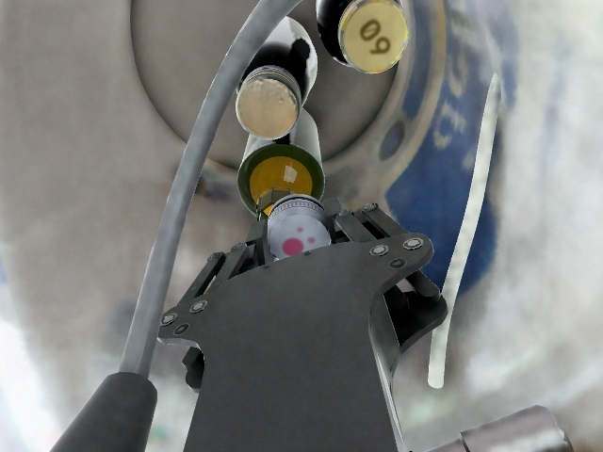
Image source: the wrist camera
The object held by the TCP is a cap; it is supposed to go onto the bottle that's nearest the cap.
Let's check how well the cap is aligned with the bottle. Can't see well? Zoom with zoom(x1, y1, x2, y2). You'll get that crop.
zoom(230, 160, 380, 310)
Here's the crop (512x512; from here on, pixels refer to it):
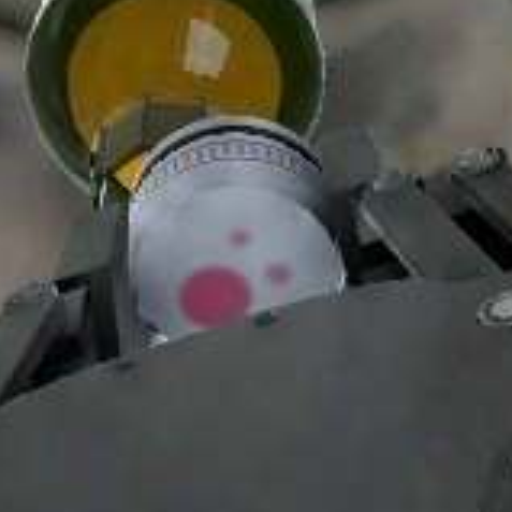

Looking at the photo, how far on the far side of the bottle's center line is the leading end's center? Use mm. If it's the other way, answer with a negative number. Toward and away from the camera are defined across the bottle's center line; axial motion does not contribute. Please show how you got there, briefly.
Leading end at [232, 208], bottle at [167, 211]
Gap along the axis ≈ 4.0 mm
Pushed straight on, it lands at [232, 192]
Its miss has a component of 21.7 px toward the camera
Scale that way ≈ 5.73 px/mm
Offset = 21.7 / 5.73 = 3.8 mm
Final answer: -3.8

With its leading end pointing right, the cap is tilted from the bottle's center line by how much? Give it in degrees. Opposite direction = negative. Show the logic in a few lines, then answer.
Leading end at [232, 208]
10 mm back along its center line: [235, 244]
If it were straight, that would be at [232, 249]
The difference has a component of 2.2 px right
At about 7.38 px/mm, that's 2.2 / 7.38 = 0.3 mm
Its back end leans asin(0.3 / 10) = 2° that way, so its leading end points left
Final answer: -2

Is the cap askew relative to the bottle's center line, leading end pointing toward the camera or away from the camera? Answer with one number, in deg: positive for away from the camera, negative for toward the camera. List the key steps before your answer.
If it were straight, the cap would be seen about 34° from end-on
It's seen about 29° from end-on
Its back end leans 34 - 29 = 5° toward the camera, so its leading end points away from the camera
Final answer: +5
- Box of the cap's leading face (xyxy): [130, 115, 335, 295]
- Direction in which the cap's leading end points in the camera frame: [-0.04, -0.49, 0.87]
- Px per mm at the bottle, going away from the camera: 5.7
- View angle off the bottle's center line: 34 degrees
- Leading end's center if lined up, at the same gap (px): [166, 227]
